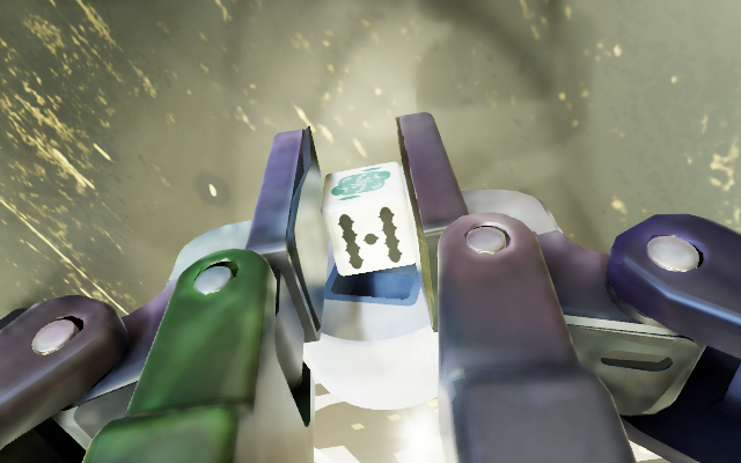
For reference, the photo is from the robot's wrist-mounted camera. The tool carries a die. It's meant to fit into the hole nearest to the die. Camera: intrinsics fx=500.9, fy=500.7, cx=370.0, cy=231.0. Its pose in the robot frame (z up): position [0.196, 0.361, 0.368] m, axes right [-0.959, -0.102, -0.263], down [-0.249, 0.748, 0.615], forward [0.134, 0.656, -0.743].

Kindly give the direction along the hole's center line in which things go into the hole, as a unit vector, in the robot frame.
[-0.27, 0.96, 0.00]

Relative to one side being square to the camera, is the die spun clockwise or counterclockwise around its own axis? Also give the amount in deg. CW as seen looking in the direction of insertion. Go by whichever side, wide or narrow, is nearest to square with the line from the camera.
4° clockwise

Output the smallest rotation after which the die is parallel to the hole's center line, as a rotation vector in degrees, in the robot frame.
[-4, -1, -3]

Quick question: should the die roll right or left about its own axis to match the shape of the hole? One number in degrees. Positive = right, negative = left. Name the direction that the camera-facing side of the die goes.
-18

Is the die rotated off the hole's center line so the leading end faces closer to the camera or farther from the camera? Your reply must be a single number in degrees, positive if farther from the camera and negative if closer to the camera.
-5

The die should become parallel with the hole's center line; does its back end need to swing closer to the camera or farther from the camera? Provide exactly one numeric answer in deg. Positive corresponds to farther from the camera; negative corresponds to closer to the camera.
-5

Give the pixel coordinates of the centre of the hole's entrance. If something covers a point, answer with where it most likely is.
(378, 268)

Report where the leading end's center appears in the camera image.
(377, 249)

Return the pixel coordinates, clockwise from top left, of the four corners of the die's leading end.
(340, 236), (410, 223), (418, 265), (339, 279)

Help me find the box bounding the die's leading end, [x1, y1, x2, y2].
[339, 223, 418, 279]

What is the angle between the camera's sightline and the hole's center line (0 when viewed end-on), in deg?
49

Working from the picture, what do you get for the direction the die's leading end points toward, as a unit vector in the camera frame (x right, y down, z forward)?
[0.18, 0.83, 0.52]

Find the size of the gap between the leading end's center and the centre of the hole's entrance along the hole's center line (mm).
5

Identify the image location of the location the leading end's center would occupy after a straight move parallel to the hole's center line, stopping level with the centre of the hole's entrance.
(380, 268)
